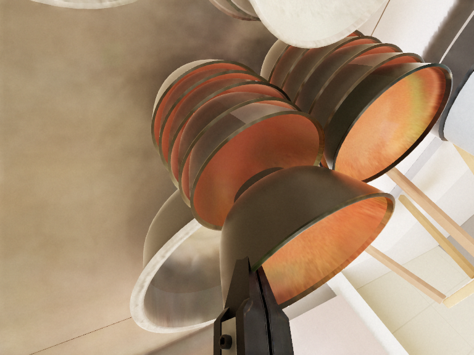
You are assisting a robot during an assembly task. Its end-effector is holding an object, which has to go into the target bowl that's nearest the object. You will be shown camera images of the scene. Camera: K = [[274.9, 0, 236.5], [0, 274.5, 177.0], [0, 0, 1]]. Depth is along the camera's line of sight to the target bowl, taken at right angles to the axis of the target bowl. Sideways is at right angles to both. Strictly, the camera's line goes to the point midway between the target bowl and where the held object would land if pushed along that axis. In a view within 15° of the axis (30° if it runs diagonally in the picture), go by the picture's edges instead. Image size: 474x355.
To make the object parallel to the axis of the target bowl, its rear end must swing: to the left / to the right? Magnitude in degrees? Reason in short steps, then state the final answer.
Leading end at (263, 191)
50 mm back along its center line: (301, 245)
If it were straight, that would be at (303, 243)
The difference has a component of 3.0 px to the left
At about 1.53 px/mm, that's 3.0 / 1.53 = 2.0 mm
Its rear end leans asin(2.0 / 50) = 2° that way, so its leading end points to the right
=> 2 degrees right
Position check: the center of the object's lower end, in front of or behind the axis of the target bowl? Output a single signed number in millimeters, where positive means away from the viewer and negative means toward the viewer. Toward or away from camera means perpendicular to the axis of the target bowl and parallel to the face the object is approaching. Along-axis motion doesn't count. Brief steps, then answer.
Leading end at (263, 191), target bowl at (262, 179)
Gap along the axis ≈ 12.8 mm
Pushed straight in, it lands at (254, 180)
Its miss has a component of 4.0 px toward the viewer
Scale that way ≈ 0.71 px/mm
Offset = 4.0 / 0.71 = 5.6 mm
=> -5.6
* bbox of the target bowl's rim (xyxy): [194, 114, 322, 229]
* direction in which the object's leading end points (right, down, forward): [-0.44, -0.66, 0.61]
